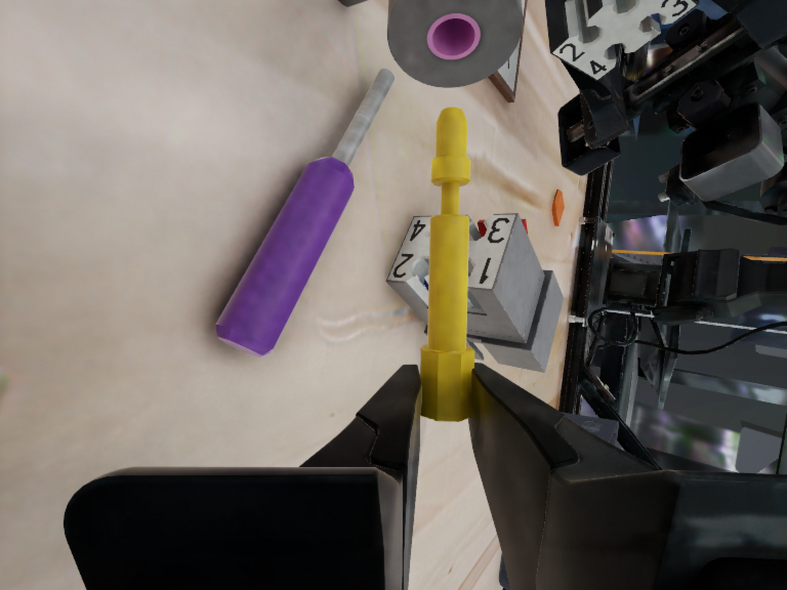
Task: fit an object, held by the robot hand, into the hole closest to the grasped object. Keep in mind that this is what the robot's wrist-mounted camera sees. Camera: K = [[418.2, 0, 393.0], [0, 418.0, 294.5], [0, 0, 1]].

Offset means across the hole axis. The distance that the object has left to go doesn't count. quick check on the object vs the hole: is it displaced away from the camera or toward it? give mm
away from the camera, 1.7 mm
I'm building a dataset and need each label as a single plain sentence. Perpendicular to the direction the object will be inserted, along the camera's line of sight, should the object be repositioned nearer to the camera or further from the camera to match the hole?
It should be repositioned nearer to the camera.
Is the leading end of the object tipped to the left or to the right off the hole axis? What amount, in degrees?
1.4° right
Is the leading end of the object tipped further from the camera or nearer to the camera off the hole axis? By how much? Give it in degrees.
20.0° nearer
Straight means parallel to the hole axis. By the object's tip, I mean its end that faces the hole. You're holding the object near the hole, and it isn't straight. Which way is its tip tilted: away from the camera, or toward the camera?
toward
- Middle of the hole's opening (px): (453, 37)
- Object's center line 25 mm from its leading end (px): (449, 214)
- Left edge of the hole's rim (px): (432, 39)
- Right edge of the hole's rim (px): (475, 36)
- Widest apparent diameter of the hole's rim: 43 px
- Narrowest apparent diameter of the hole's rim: 36 px
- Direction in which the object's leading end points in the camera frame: [0.01, -1.00, -0.05]
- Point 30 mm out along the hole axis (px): (453, 138)
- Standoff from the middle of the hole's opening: 20.6 mm
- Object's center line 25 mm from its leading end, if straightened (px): (452, 202)
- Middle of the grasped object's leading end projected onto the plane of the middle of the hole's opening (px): (451, 43)
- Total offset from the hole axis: 1.7 mm
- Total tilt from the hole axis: 20.0°
